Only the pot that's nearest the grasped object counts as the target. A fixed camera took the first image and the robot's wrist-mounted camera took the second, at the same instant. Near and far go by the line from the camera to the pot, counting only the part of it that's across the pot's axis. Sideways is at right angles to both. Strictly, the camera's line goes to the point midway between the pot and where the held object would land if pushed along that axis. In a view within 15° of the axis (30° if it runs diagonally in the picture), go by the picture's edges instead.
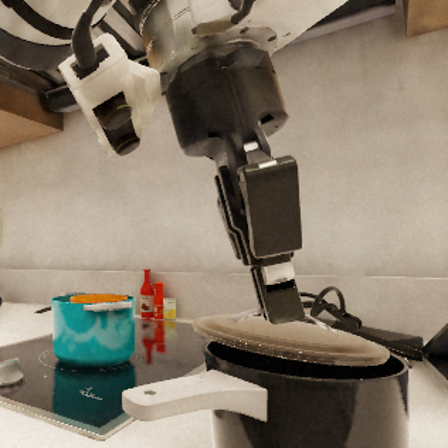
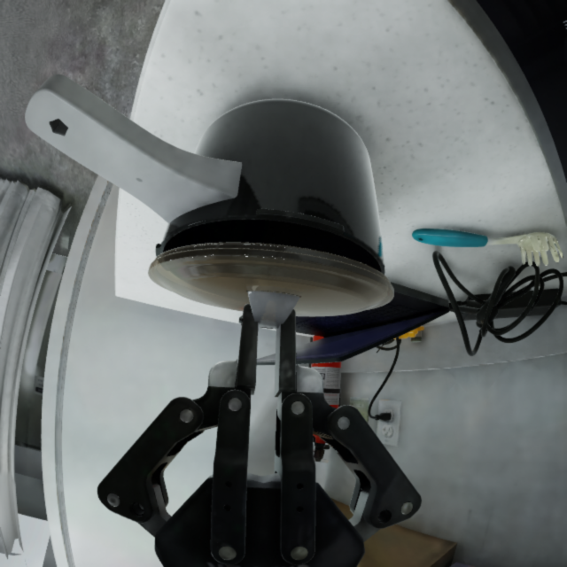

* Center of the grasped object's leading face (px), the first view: [280, 340]
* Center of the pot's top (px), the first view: [295, 352]
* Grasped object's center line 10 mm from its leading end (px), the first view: [281, 324]
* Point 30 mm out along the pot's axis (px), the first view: [292, 305]
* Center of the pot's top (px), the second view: [270, 277]
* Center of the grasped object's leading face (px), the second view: [270, 285]
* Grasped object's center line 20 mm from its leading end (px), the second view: [267, 327]
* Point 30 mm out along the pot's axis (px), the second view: [265, 335]
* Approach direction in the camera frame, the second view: [0.08, -0.94, 0.33]
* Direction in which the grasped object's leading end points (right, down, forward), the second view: [0.08, -0.97, 0.23]
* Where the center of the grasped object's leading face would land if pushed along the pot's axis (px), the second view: [272, 271]
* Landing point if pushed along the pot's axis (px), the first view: [281, 351]
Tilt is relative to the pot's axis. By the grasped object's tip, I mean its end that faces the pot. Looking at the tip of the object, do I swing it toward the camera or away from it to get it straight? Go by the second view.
Away
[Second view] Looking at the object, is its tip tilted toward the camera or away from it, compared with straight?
toward
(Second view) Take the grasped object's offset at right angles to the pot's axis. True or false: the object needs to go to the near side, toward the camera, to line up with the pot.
False
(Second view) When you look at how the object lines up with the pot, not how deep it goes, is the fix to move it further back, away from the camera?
Yes
